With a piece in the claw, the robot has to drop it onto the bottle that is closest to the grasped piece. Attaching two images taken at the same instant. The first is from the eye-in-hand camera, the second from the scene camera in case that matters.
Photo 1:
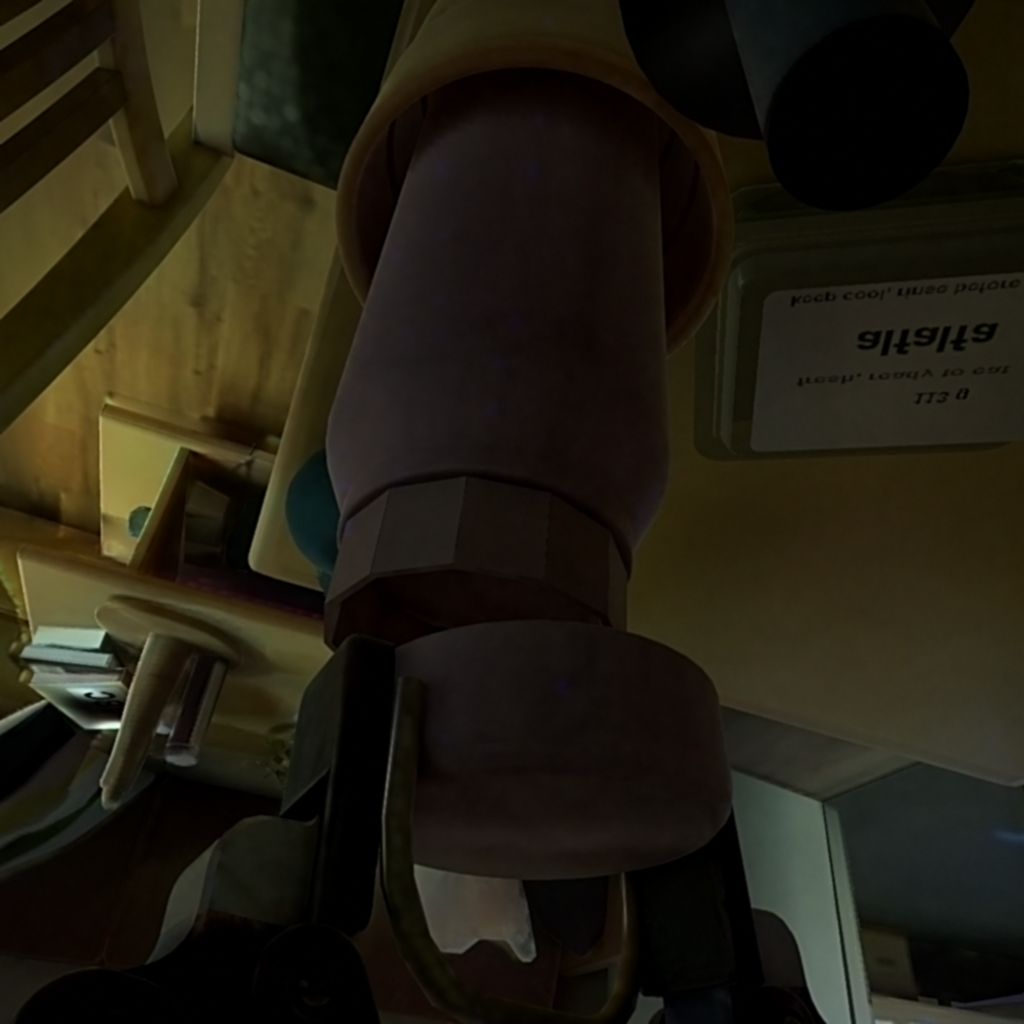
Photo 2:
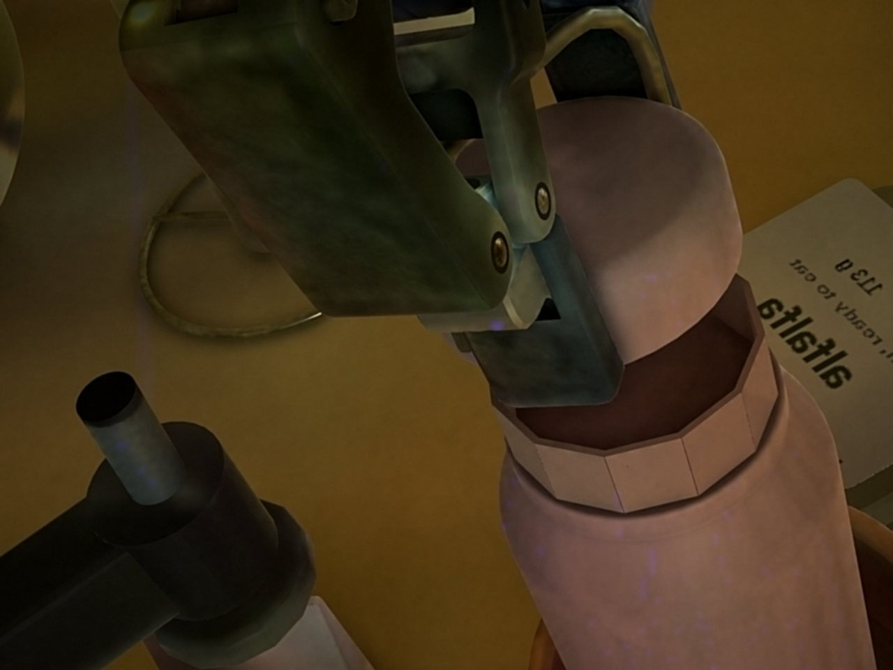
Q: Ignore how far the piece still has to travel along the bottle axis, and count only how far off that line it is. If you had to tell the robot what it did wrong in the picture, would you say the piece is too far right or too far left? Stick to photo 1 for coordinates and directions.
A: I'd say it's too far right.
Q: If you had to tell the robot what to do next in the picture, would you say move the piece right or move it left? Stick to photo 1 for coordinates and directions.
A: I'd say move it left.
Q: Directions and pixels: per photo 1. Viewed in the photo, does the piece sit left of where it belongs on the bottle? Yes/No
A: No
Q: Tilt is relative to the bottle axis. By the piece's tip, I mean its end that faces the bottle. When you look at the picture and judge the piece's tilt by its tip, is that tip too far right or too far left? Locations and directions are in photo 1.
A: The tip is too far left.
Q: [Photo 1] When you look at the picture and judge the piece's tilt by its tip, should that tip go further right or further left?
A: The tip should go further right.
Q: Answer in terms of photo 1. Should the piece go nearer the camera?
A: No
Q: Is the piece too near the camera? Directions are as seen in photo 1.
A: Yes
